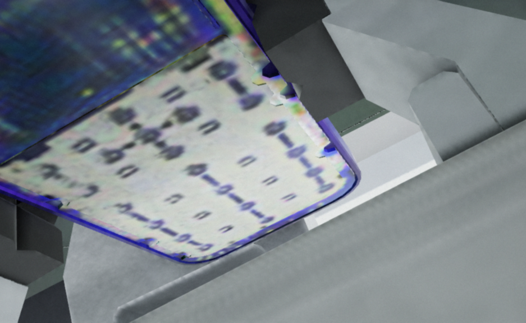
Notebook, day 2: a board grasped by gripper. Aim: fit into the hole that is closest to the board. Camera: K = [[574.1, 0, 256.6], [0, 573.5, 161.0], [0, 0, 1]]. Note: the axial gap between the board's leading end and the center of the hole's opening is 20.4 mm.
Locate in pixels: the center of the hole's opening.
[188, 291]

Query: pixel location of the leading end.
[275, 216]

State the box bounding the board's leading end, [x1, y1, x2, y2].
[209, 173, 350, 262]

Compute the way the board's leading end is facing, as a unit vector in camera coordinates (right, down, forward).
[0.40, 0.36, 0.84]

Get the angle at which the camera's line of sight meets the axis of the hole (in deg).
27°

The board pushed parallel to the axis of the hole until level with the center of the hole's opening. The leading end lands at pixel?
[297, 238]

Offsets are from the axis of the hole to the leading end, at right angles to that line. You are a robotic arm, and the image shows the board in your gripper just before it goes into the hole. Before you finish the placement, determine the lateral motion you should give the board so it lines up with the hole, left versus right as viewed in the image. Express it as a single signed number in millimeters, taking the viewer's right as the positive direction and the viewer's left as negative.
-32.3 mm

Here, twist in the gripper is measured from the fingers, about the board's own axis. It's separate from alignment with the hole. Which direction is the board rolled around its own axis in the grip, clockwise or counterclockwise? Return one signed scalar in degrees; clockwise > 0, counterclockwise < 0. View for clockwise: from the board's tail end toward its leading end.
1

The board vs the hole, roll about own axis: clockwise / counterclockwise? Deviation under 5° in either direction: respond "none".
none

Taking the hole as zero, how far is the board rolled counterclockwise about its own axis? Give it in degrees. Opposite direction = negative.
-1

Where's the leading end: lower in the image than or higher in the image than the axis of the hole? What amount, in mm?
Higher, 12.7 mm

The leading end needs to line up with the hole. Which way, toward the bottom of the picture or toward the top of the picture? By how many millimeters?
Down, 12.7 mm

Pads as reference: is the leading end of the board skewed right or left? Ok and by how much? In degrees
Left, 1°

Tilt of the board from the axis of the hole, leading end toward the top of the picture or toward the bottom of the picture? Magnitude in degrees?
0°
